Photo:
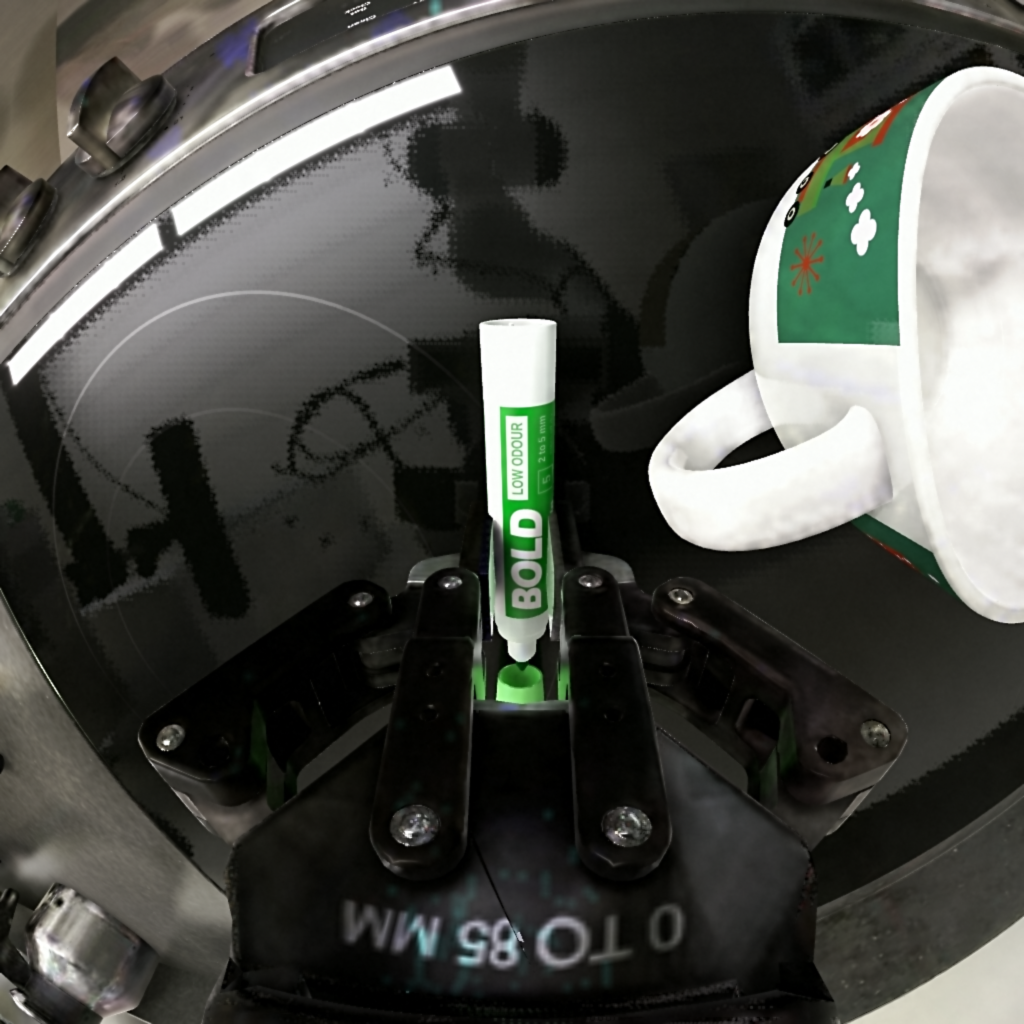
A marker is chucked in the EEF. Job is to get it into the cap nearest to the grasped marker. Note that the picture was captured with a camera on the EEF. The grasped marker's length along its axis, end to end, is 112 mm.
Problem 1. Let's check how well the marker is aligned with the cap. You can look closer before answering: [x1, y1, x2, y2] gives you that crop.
[480, 570, 600, 690]
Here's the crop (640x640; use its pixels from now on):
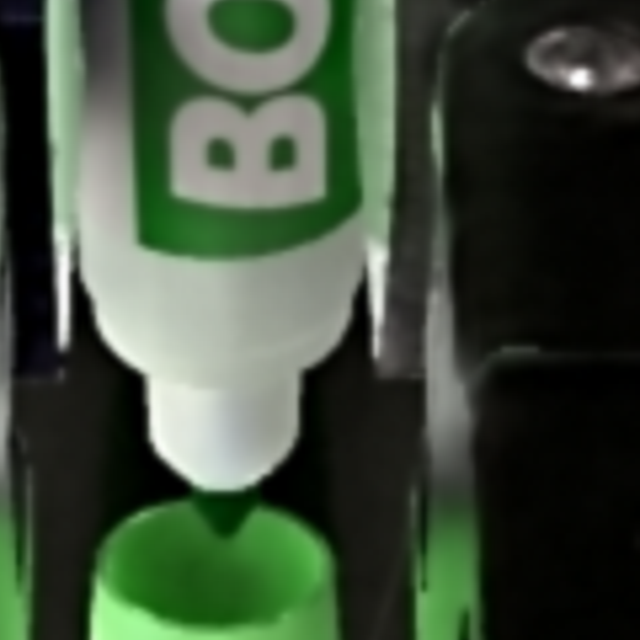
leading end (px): (224, 530)
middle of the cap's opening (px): (214, 563)
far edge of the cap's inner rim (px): (215, 502)
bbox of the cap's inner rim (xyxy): [106, 503, 322, 627]
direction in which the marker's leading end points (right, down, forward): [0.02, 0.89, 0.46]

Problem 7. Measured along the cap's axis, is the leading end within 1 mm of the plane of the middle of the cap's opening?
yes
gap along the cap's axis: 0.8 mm
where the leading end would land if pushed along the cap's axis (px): (224, 539)
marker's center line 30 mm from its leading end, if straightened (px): (225, 116)

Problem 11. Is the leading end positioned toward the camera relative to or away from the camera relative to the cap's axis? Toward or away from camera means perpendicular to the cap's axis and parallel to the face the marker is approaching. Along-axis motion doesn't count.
away

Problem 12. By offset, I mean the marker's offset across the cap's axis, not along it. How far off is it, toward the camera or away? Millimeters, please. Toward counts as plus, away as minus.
-2.6 mm

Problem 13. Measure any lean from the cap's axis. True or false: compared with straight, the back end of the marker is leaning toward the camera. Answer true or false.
true

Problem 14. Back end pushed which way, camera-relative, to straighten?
Away from the camera.
